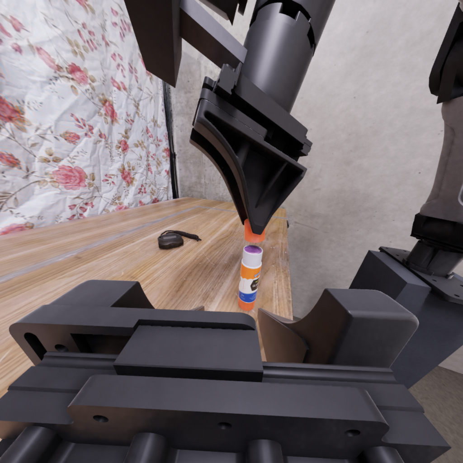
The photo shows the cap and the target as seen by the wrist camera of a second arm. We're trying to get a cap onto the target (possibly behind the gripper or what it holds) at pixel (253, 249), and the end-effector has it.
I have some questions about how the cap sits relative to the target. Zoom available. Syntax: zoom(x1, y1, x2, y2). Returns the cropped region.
zoom(210, 200, 310, 300)
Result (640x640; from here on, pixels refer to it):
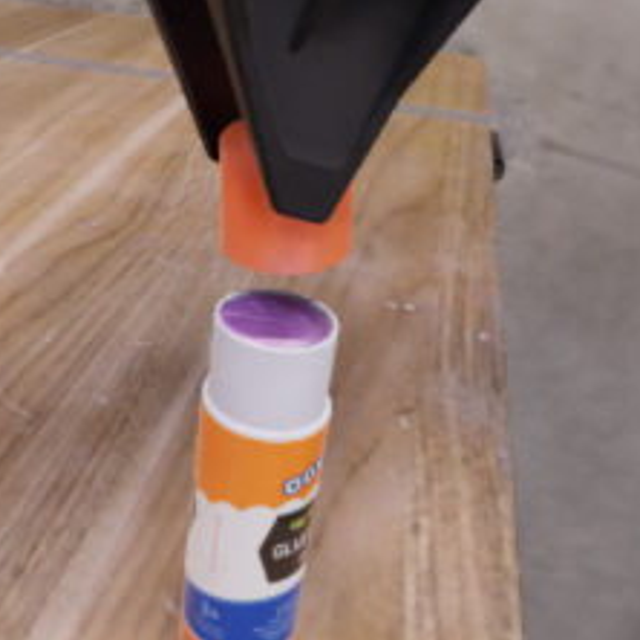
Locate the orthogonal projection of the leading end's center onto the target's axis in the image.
[282, 273]
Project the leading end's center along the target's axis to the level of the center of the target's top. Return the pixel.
[279, 284]
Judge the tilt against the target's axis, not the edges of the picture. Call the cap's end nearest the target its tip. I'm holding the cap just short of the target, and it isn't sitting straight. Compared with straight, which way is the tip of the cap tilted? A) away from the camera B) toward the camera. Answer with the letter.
A
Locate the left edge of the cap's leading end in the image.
[221, 240]
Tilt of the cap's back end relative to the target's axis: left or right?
left
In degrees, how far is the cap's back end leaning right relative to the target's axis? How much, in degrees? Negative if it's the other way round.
-6
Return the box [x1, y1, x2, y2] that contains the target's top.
[214, 287, 339, 351]
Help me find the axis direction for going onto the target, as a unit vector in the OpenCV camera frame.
[-0.05, 0.92, 0.39]
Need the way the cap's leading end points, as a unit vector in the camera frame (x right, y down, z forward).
[0.06, 0.91, 0.42]
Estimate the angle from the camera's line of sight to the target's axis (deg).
60
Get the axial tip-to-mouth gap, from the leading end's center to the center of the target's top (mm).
9.8
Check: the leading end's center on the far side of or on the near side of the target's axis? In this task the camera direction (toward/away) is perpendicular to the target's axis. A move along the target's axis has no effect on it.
far side
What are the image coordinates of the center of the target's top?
[276, 317]
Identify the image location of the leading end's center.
[285, 243]
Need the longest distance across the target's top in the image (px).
126
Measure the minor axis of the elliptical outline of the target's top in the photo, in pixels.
62
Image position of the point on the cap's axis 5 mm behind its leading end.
[285, 221]
